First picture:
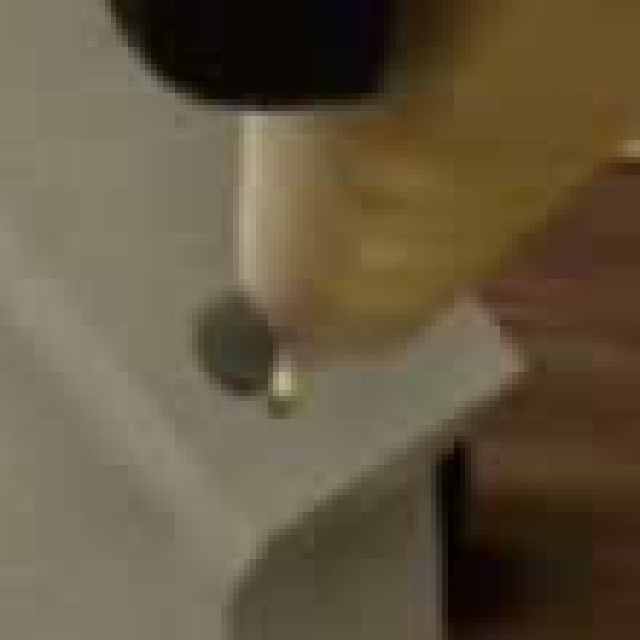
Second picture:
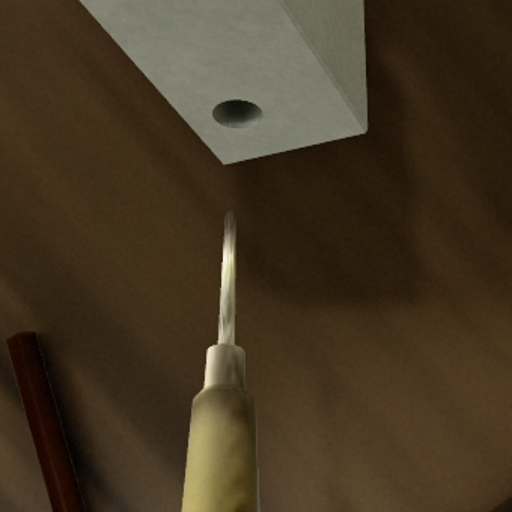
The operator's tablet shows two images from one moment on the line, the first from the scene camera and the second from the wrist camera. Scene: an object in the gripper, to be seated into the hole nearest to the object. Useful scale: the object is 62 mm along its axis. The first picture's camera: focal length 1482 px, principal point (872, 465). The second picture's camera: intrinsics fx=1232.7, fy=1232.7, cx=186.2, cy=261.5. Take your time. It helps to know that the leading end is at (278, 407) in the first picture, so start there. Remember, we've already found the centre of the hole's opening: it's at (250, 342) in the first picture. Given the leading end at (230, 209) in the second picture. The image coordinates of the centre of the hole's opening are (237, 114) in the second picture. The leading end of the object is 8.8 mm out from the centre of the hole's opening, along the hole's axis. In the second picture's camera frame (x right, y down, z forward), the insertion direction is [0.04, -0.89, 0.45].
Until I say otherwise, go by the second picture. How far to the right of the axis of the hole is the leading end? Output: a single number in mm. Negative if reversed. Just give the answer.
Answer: 0
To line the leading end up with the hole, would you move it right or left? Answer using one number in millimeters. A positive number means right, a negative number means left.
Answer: 0
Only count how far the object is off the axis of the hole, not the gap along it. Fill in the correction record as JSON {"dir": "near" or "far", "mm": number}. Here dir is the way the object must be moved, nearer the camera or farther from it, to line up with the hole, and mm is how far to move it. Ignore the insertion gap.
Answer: {"dir": "near", "mm": 6}
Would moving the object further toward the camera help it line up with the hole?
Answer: Yes
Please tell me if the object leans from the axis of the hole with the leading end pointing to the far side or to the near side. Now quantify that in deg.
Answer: 1.0° to the near side
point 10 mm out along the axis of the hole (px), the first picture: (268, 285)
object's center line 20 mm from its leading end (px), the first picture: (335, 288)
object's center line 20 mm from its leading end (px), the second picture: (225, 381)
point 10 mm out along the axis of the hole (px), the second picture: (235, 194)
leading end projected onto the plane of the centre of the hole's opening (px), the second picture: (232, 141)
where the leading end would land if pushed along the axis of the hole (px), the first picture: (261, 446)
